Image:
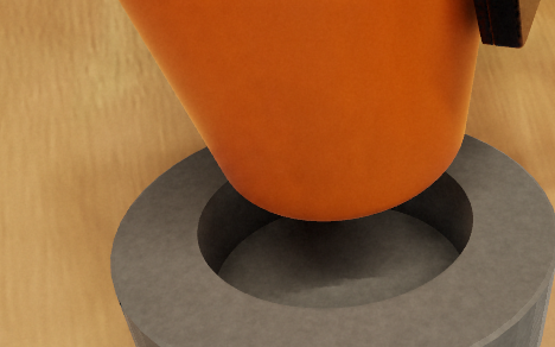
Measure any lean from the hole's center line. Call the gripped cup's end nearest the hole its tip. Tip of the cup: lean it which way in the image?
Left

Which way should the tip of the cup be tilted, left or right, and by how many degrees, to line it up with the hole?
Left, 6 degrees

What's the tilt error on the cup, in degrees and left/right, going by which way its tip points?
6° right

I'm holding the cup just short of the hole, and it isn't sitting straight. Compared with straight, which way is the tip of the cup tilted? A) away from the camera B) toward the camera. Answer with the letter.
A

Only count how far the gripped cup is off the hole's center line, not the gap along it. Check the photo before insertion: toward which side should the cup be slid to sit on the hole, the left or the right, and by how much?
The left, 3 mm

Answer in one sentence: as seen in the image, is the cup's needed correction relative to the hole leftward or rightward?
Its needed correction is leftward.

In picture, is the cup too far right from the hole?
Yes

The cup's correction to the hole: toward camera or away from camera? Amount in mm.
Toward camera, 7 mm.

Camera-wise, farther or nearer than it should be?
Farther
